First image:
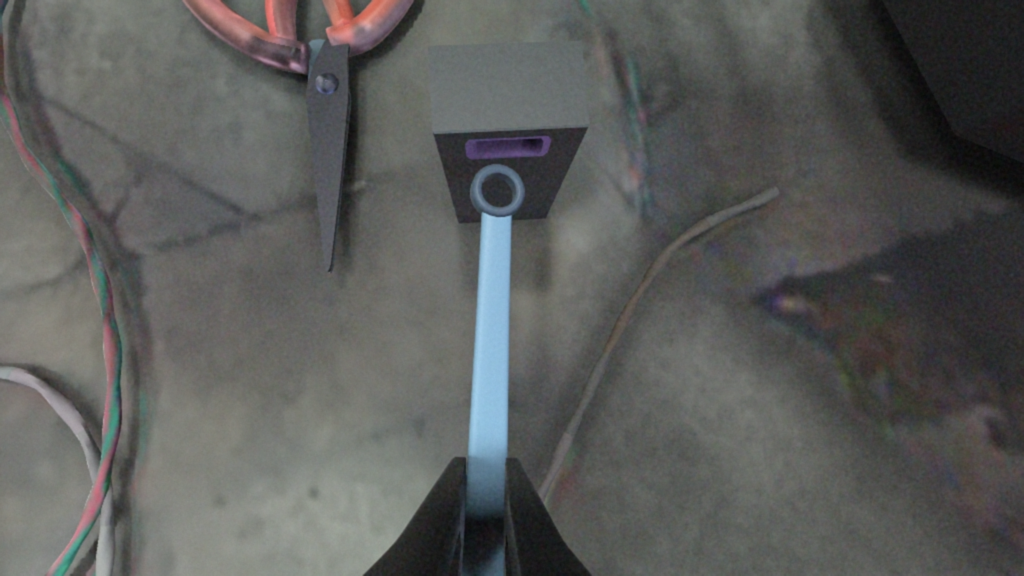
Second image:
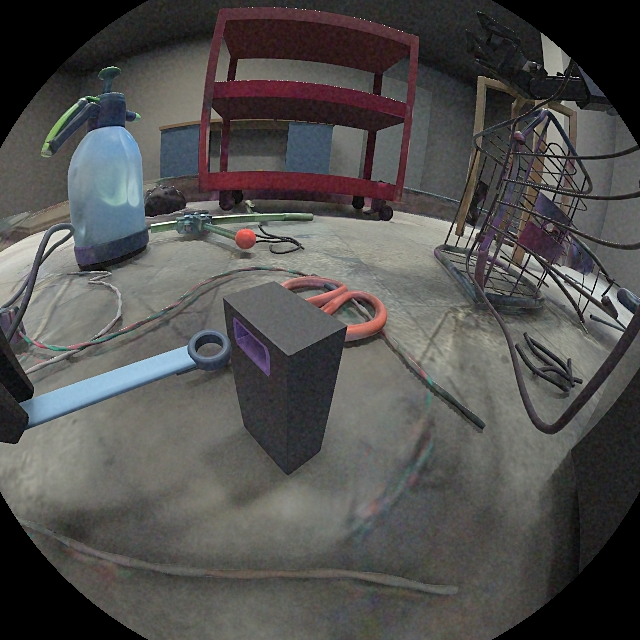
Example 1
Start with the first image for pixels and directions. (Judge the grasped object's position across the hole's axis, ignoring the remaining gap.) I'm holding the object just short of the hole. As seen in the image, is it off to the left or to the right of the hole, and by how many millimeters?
To the left, 2.8 mm

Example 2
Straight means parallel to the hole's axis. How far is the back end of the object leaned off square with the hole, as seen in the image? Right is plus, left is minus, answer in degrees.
-6°

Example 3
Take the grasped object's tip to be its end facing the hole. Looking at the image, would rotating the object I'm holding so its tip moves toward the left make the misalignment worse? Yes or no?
No

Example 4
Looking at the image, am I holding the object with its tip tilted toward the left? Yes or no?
No

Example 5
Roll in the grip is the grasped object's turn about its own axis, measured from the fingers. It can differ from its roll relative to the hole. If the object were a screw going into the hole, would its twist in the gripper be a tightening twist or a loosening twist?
It would be a tightening twist of 11 degrees.

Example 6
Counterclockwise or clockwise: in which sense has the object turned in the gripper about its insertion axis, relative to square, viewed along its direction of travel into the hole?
Clockwise

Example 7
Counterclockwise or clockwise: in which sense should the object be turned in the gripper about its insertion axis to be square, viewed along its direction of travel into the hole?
Counterclockwise

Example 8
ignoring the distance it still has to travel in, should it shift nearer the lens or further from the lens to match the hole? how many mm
further from the lens, 2.2 mm

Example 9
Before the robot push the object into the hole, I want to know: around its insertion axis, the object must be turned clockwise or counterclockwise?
Counterclockwise
